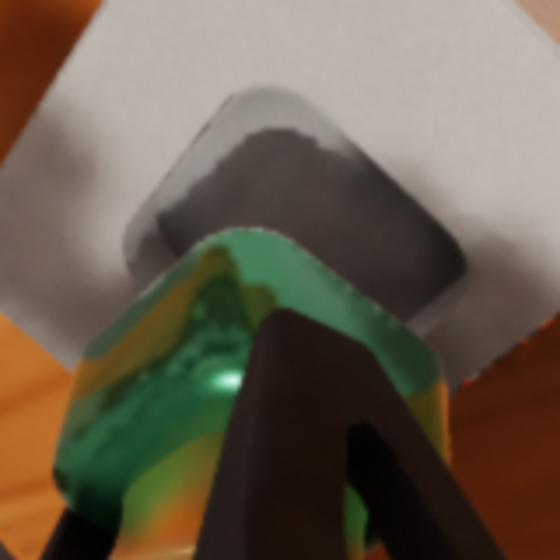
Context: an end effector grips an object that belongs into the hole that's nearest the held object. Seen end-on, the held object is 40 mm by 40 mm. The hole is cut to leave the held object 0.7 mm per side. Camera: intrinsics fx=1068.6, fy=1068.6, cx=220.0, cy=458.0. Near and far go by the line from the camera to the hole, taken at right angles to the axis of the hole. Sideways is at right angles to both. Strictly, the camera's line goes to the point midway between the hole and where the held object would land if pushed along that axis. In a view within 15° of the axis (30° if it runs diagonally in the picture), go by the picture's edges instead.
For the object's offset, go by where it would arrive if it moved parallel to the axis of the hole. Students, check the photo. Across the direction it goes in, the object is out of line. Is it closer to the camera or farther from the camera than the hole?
Farther

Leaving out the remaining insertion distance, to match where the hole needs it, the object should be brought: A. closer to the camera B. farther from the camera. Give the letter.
A

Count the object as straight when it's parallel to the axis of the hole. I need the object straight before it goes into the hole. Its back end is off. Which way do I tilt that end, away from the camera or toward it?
Toward the camera.

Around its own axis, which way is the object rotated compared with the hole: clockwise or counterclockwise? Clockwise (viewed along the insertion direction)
clockwise

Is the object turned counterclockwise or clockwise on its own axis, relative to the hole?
clockwise

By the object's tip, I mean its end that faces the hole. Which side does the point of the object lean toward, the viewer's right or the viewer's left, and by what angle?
The viewer's left, 18°

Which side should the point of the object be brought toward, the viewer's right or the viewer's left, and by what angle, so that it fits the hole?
The viewer's right, 18°
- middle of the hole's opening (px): (285, 265)
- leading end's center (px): (258, 363)
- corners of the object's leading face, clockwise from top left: (59, 362), (244, 195), (467, 365), (269, 488)
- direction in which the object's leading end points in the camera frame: [0.10, -0.78, 0.62]
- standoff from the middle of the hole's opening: 14 mm
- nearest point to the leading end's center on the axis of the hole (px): (250, 318)
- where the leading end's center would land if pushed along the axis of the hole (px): (291, 309)
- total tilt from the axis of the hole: 19 deg
